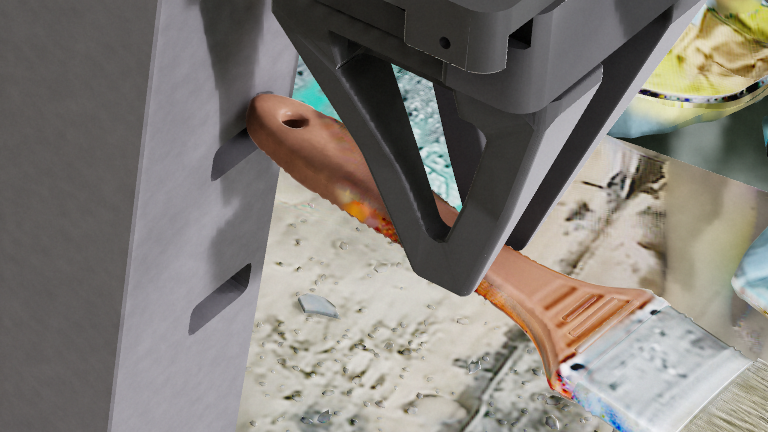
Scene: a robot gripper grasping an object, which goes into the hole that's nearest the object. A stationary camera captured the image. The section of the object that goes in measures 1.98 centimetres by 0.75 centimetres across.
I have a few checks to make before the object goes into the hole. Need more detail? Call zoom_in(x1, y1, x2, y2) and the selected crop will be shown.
zoom_in(140, 0, 390, 250)
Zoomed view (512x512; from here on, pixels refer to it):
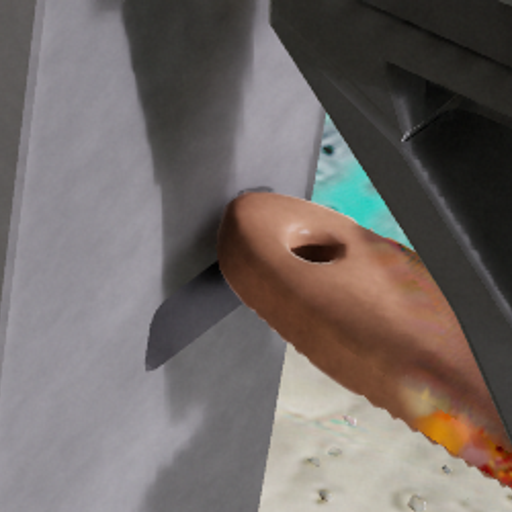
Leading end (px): (228, 216)
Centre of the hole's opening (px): (213, 294)
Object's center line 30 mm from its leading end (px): (442, 357)
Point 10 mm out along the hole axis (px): (283, 339)
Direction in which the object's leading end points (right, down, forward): [-0.79, -0.52, 0.33]
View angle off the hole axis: 66.3 deg
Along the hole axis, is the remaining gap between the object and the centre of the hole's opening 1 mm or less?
Yes
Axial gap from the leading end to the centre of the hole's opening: 0.2 mm
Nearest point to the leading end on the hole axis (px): (215, 295)
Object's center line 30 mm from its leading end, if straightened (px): (443, 353)
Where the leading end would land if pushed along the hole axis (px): (227, 215)
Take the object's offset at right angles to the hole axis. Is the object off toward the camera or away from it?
toward
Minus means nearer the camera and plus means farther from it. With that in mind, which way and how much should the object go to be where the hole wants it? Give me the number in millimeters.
+8.6 mm
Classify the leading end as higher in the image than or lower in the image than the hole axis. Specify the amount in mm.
Higher, 8.2 mm
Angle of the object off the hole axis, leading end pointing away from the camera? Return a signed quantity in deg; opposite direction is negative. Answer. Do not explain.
-0.9
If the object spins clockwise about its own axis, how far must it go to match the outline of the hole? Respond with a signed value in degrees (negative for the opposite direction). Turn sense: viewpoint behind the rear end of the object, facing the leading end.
-7.9
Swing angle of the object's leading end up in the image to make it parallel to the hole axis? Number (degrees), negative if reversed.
-0.7
